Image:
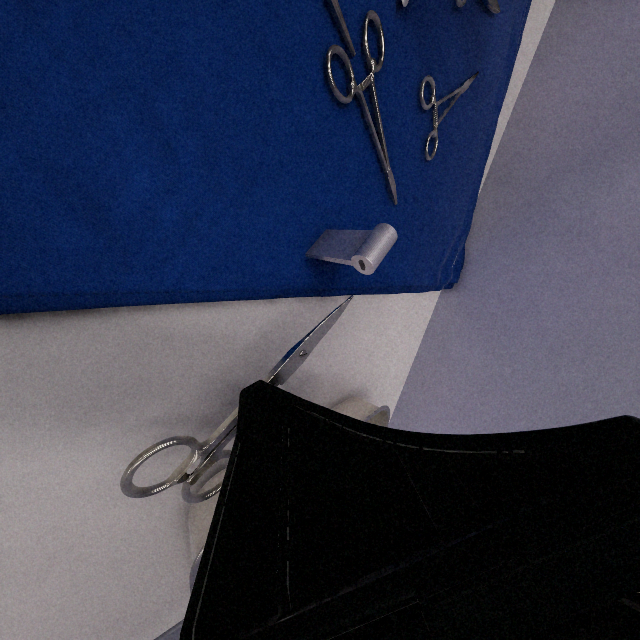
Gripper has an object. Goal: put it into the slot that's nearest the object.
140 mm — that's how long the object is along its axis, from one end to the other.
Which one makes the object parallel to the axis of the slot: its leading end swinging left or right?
left

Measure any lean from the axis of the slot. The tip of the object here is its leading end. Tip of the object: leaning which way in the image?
Right

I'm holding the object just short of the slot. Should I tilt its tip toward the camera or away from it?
Away from the camera.

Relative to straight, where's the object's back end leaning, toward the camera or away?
It's leaning away from the camera.

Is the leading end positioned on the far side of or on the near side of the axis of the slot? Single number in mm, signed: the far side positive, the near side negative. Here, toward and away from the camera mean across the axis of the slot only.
-3.9

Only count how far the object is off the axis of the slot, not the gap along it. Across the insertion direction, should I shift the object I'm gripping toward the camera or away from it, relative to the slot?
I should shift it away from the camera.

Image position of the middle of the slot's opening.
(362, 265)

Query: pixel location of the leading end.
(352, 295)

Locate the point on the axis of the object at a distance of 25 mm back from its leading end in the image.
(326, 324)

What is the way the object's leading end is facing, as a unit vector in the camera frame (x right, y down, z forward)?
[0.67, -0.71, 0.24]

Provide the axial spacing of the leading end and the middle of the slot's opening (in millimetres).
23.7 mm

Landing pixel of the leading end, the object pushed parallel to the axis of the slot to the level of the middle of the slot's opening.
(372, 268)

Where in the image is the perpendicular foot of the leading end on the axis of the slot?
(342, 291)

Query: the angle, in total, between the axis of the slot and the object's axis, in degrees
7 deg
